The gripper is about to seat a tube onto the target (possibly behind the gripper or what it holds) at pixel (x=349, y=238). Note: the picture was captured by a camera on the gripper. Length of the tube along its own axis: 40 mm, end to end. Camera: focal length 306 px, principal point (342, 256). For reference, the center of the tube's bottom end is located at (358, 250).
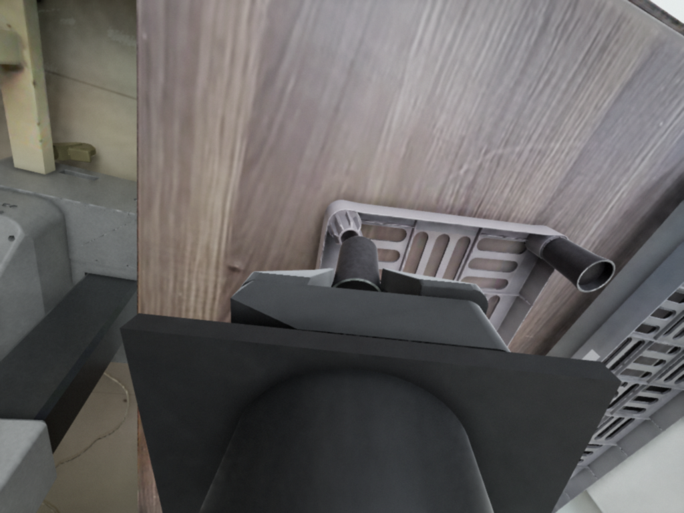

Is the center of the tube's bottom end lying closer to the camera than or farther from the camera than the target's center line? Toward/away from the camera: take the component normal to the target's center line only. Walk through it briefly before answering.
Leading end at (358, 250), target at (349, 238)
Gap along the axis ≈ 10.9 mm
Pushed straight on, it lands at (355, 241)
Its miss has a component of 4.7 px farther from the camera
Scale that way ≈ 1.37 px/mm
Offset = 4.7 / 1.37 = 3.4 mm
Answer: farther
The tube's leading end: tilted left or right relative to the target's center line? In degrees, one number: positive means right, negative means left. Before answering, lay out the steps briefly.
Leading end at (358, 250)
30 mm back along its center line: (356, 284)
If it were straight, that would be at (369, 277)
The difference has a component of 14.6 px left
At about 1.9 px/mm, that's 14.6 / 1.9 = 7.7 mm
Its back end leans asin(7.7 / 30) = 15° that way, so its leading end points right
Answer: 15
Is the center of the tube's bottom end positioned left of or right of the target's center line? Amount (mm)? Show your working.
Leading end at (358, 250), target at (349, 238)
Gap along the axis ≈ 10.9 mm
Pushed straight on, it lands at (355, 241)
Its miss has a component of 4.2 px right
Scale that way ≈ 1.58 px/mm
Offset = 4.2 / 1.58 = 2.7 mm
Answer: 2.7 mm right
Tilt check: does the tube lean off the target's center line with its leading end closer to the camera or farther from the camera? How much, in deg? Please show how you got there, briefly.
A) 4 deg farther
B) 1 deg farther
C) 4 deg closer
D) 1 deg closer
Leading end at (358, 250)
30 mm back along its center line: (356, 284)
If it were straight, that would be at (369, 277)
The difference has a component of 3.1 px farther from the camera
At about 1.51 px/mm, that's 3.1 / 1.51 = 2.1 mm
Its back end leans asin(2.1 / 30) = 4° that way, so its leading end points closer to the camera
Answer: C
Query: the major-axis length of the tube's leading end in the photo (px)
37
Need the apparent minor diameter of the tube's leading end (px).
29
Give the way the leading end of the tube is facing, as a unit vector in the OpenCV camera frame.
[0.08, -0.63, 0.77]
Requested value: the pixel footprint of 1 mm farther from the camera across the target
1.4
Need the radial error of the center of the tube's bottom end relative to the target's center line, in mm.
4.3
